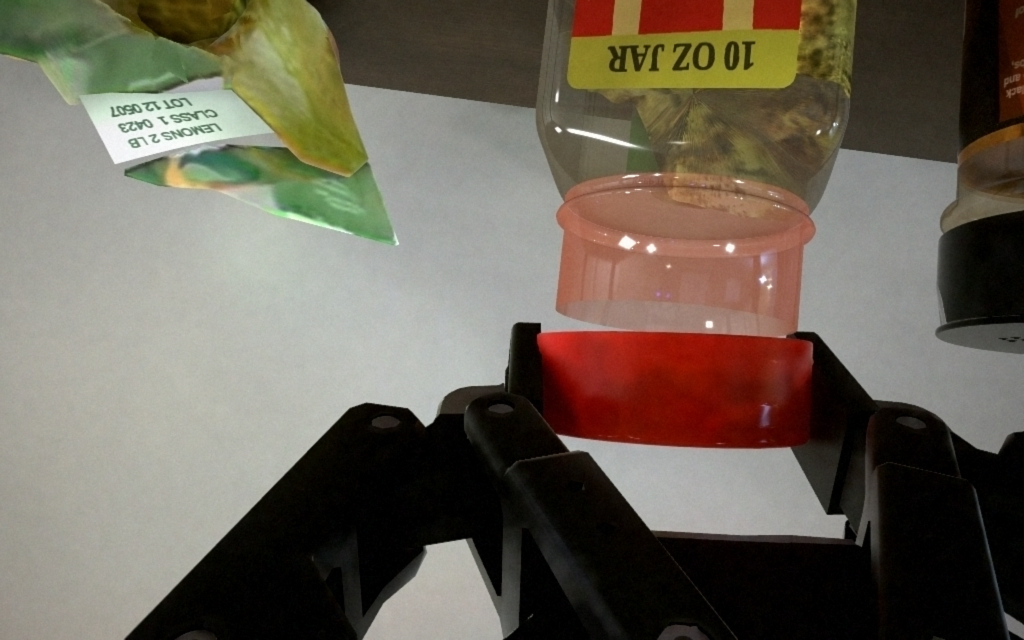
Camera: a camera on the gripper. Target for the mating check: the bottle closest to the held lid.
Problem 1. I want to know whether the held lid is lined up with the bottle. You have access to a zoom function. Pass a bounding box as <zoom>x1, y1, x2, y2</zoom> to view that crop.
<zoom>370, 60, 860, 550</zoom>
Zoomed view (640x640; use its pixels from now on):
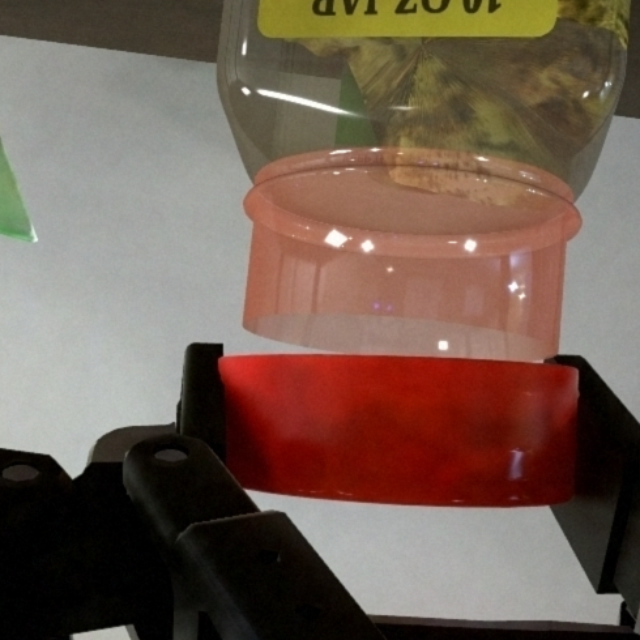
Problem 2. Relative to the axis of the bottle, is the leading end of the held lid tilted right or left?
Left
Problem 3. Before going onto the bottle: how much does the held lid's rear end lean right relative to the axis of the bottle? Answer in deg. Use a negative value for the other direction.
4
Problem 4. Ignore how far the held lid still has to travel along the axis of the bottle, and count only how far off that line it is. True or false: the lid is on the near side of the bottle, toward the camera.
False
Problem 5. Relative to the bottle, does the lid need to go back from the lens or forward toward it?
Forward toward the lens, 2.8 mm.
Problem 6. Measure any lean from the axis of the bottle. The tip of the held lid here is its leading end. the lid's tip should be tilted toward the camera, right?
no
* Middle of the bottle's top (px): (405, 225)
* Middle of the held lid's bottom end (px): (391, 363)
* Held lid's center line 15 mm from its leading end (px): (389, 458)
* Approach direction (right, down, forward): [0.11, -0.99, 0.12]
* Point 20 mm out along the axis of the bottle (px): (393, 349)
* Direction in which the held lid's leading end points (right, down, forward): [0.04, -1.00, 0.06]
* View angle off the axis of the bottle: 76 deg
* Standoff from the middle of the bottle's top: 21.9 mm
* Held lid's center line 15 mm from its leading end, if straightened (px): (383, 458)
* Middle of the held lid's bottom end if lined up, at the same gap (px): (392, 362)
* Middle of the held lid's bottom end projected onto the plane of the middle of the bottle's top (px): (403, 229)
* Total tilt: 5 deg
